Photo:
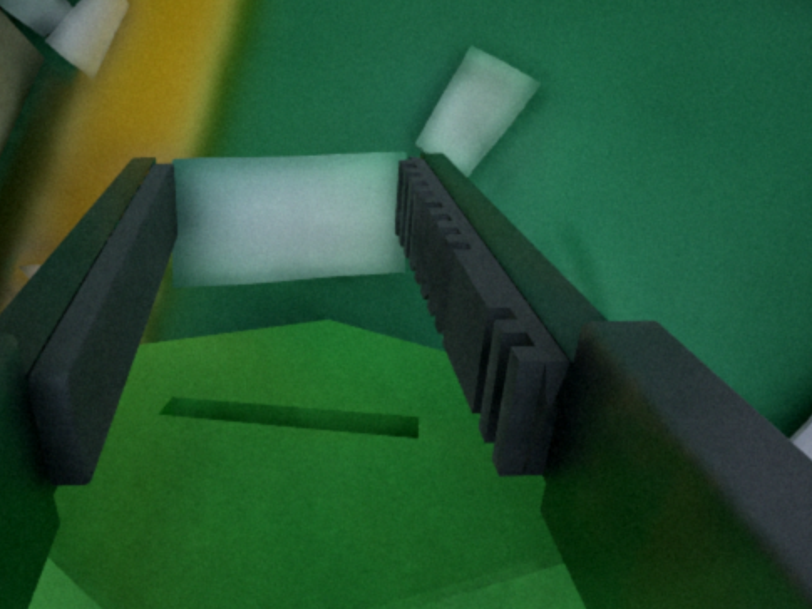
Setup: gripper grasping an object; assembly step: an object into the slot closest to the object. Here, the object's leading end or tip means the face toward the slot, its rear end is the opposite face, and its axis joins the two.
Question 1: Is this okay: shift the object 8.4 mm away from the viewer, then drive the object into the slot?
Not yet. That move goes the wrong way. Turn the object 14° clockwise, as seen from its rear end. Move the object 8.4 mm toward the viewer. Then push it straight in.
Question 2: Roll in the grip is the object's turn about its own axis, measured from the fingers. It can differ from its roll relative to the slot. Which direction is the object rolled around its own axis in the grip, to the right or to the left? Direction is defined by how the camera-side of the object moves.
right
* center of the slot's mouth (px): (286, 416)
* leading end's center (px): (289, 281)
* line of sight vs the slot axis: 61°
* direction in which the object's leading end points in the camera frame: [0.03, 0.98, 0.20]
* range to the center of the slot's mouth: 10.2 cm
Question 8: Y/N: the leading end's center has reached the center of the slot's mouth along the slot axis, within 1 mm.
no
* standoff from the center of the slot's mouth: 19.9 mm
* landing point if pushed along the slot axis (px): (291, 391)
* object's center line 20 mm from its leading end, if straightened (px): (286, 159)
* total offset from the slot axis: 8.5 mm
